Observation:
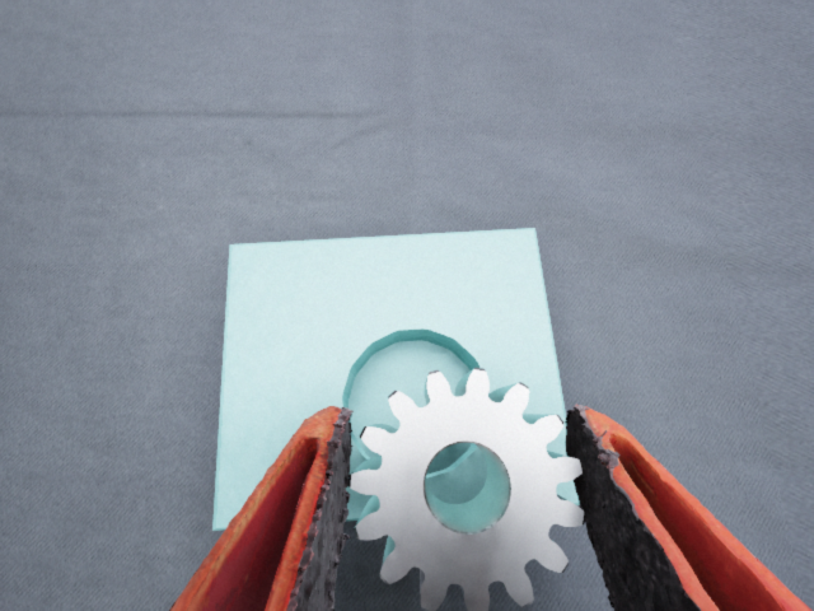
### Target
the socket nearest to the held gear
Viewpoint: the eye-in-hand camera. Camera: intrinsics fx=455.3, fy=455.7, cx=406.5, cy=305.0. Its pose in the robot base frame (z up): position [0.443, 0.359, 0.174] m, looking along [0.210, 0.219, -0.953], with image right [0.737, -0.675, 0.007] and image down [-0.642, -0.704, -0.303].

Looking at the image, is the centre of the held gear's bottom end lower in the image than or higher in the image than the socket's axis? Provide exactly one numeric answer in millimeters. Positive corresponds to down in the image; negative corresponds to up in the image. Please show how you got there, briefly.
Bottom at (454, 469), socket at (416, 400)
Gap along the axis ≈ 22.8 mm
Pushed straight in, it lands at (445, 466)
Its miss has a component of 66.0 px down in the image
Scale that way ≈ 3.63 px/mm
Offset = 66.0 / 3.63 = 18.2 mm
Answer: 18.2

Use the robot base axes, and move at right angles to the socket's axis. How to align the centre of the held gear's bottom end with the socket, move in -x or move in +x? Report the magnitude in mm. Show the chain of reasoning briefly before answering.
Move right ≈ -8.2 mm, along [0.74, -0.68, 0.00]
Move down in the image ≈ -18.2 mm, along [-0.68, -0.74, 0.00]
x: -8.2 × 0.74 + -18.2 × -0.68 = 6.3 mm
Answer: +x, 6.3 mm

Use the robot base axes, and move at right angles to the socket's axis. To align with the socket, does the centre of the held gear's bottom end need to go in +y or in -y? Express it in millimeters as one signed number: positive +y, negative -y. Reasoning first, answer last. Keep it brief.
Move right ≈ -8.2 mm, along [0.74, -0.68, 0.00]
Move down in the image ≈ -18.2 mm, along [-0.68, -0.74, 0.00]
y: -8.2 × -0.68 + -18.2 × -0.74 = 19.0 mm
Answer: 19.0

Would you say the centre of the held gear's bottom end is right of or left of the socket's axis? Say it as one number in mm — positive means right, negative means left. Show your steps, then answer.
Bottom at (454, 469), socket at (416, 400)
Gap along the axis ≈ 22.8 mm
Pushed straight in, it lands at (445, 466)
Its miss has a component of 28.6 px right
Scale that way ≈ 3.49 px/mm
Offset = 28.6 / 3.49 = 8.2 mm
Answer: 8.2

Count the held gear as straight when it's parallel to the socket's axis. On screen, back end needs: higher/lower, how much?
Higher, 4°

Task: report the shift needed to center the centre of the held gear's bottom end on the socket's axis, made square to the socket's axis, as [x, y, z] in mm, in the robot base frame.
[6.2, 18.9, 0.0]

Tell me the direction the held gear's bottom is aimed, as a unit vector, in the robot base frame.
[0.07, 0.04, -1.00]

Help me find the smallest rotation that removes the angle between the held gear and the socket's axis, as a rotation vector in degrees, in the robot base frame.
[-2, 4, 0]

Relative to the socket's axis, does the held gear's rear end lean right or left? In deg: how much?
Left, 1°

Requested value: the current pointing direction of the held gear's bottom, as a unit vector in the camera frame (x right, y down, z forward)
[0.02, 0.23, 0.97]

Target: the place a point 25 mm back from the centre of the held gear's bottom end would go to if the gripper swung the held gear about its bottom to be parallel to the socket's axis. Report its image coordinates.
(469, 475)

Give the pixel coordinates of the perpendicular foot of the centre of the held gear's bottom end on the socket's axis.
(418, 390)
